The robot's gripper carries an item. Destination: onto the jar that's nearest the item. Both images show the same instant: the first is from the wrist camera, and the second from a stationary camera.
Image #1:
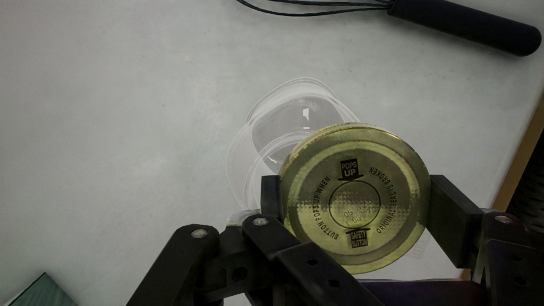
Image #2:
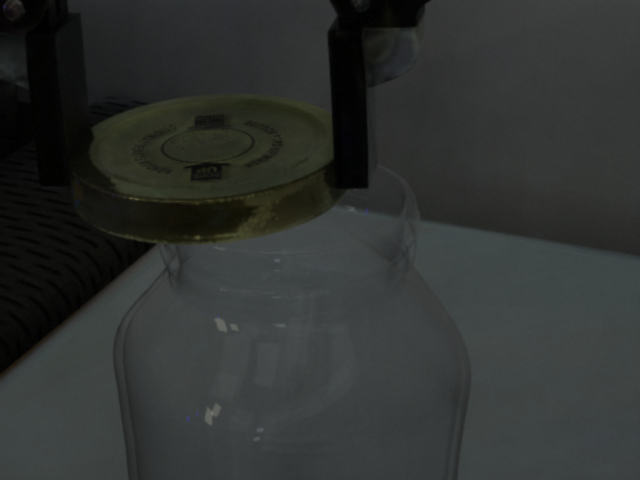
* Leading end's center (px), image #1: (348, 195)
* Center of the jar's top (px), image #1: (309, 201)
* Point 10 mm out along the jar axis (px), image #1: (310, 210)
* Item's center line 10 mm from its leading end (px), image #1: (353, 204)
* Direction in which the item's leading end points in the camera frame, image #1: [-0.02, -0.26, 0.97]
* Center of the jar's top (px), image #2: (287, 195)
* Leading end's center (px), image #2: (212, 185)
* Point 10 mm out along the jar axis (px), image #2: (286, 156)
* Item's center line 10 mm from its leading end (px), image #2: (209, 145)
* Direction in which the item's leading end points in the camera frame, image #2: [0.06, 0.90, 0.42]
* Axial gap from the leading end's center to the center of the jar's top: 3.7 mm
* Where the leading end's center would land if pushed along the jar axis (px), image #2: (213, 199)
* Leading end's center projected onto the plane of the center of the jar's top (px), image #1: (347, 192)
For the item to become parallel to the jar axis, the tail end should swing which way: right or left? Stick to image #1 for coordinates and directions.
Left
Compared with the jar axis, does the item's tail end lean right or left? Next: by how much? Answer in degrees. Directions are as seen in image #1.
Right, 3°
